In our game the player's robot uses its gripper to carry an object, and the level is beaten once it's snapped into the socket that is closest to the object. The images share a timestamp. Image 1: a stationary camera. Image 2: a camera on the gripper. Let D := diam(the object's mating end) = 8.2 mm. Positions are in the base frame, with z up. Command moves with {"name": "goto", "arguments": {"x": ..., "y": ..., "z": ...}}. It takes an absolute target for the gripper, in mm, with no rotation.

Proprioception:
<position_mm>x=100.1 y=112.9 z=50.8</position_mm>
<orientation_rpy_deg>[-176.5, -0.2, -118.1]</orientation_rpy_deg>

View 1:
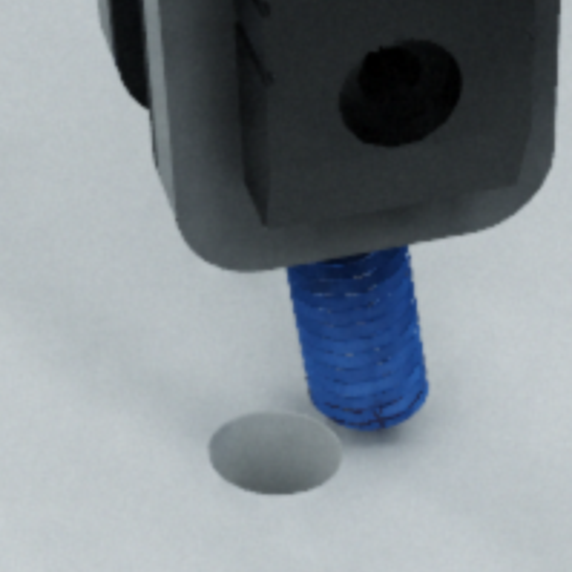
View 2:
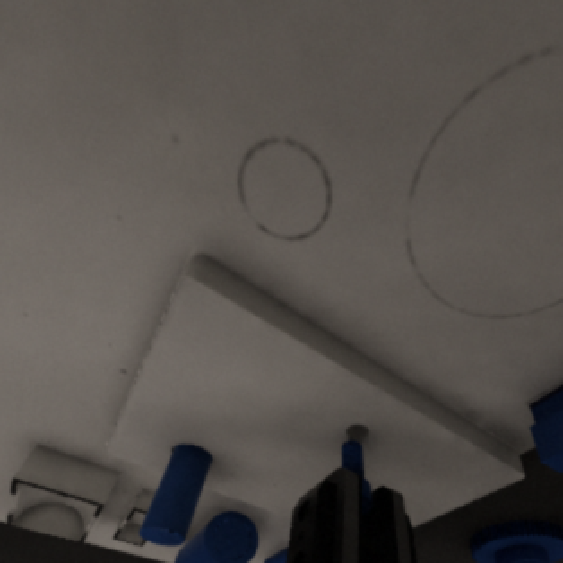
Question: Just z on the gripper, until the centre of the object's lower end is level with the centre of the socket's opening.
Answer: {"name": "goto", "arguments": {"x": 100.1, "y": 112.9, "z": 49.1}}
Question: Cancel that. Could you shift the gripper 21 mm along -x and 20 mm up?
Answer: {"name": "goto", "arguments": {"x": 79.1, "y": 112.9, "z": 70.8}}
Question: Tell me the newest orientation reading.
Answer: [-176.5, -0.2, -118.1]
